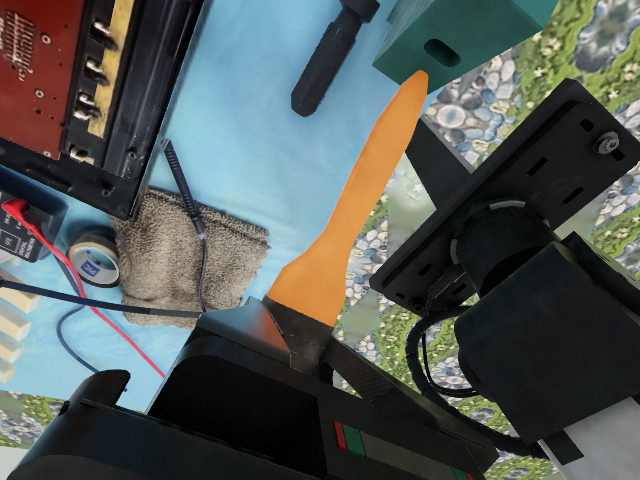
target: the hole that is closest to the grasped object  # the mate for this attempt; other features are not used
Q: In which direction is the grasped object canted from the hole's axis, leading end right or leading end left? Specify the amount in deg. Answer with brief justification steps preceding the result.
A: Leading end at (422, 74)
50 mm back along its center line: (370, 175)
If it were straight, that would be at (369, 176)
The difference has a component of 0.0 px left
At about 2.31 px/mm, that's 0.0 / 2.31 = 0.0 mm
Its tail end leans asin(0.0 / 50) = 0° that way
=> 0°
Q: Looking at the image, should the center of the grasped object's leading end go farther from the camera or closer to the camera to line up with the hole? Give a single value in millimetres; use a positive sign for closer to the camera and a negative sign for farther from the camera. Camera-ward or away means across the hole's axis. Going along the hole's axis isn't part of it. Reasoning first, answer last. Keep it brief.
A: Leading end at (422, 74), hole at (442, 53)
Gap along the axis ≈ 7.5 mm
Pushed straight in, it lands at (429, 59)
Its miss has a component of 11.0 px farther from the camera
Scale that way ≈ 1.56 px/mm
Offset = 11.0 / 1.56 = 7.1 mm
=> 7.1
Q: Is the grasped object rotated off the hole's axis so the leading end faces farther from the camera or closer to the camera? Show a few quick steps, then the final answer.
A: If it were straight, the grasped object would be seen about 59° from end-on
It's seen about 57° from end-on
Its tail end leans 59 - 57 = 2° closer to the camera, so its leading end points farther from the camera
=> farther
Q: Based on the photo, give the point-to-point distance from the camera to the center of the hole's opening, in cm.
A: 16.5 cm
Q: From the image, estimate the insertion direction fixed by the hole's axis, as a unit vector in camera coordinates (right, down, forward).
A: [0.46, -0.89, 0.01]
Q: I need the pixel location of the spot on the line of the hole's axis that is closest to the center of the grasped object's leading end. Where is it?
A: (433, 69)
